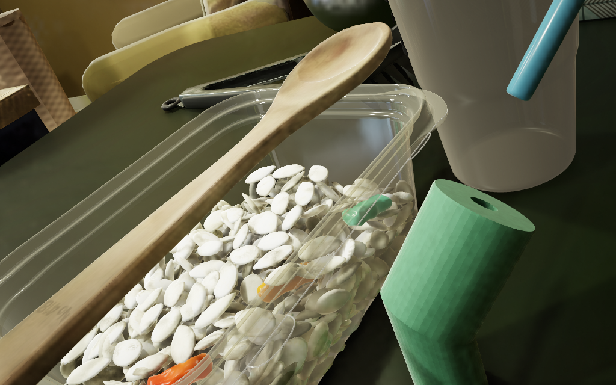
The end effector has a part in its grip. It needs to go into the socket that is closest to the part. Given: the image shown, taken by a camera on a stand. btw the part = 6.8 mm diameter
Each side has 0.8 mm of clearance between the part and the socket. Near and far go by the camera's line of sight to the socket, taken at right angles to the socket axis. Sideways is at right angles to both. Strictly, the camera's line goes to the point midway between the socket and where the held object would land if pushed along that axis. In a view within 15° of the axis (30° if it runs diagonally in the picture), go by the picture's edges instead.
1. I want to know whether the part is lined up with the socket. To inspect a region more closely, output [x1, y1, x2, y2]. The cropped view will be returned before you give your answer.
[316, 0, 616, 300]
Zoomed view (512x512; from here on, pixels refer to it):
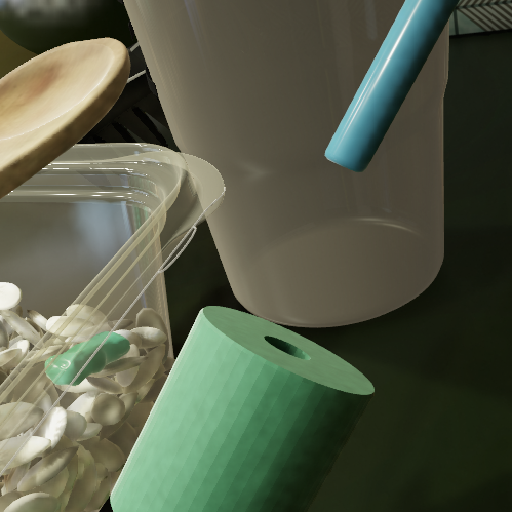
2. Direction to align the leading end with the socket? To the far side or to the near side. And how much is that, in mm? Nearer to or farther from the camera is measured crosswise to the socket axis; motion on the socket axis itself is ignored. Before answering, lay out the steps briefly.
Leading end at [342, 166], socket at [287, 347]
Gap along the axis ≈ 30.5 mm
Pushed straight in, it lands at [255, 336]
Its miss has a component of 3.4 px to the near side
Scale that way ≈ 1.22 px/mm
Offset = 3.4 / 1.22 = 2.8 mm
Answer: 2.8 mm to the far side
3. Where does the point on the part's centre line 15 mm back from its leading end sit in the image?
[391, 75]
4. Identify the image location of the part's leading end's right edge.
[362, 175]
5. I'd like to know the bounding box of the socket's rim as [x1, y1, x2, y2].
[263, 335, 310, 360]
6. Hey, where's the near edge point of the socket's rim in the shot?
[285, 352]
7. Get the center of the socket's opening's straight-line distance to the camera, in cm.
16.8 cm
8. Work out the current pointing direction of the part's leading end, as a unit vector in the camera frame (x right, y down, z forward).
[-0.38, 0.87, 0.33]
